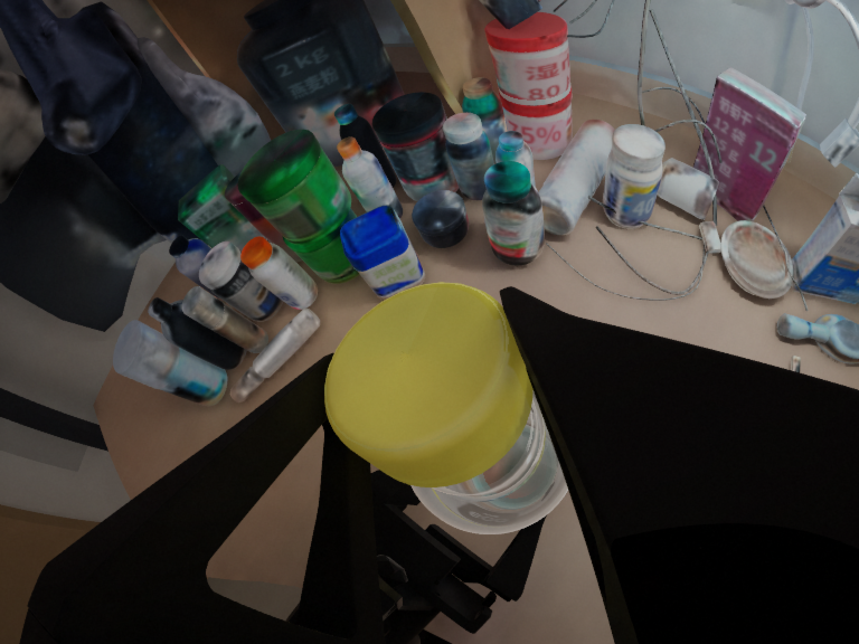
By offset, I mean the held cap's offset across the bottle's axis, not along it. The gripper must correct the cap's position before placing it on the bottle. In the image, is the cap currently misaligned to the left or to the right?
To the left
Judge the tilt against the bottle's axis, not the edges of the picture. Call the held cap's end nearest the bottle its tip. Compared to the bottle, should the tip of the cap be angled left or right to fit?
Left.
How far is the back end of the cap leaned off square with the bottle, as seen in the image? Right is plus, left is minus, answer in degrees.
-8°
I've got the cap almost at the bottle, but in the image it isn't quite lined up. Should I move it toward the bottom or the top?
bottom
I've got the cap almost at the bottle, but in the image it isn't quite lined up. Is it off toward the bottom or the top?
top
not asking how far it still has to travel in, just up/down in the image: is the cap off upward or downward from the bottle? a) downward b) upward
b
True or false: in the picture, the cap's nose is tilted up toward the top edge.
False
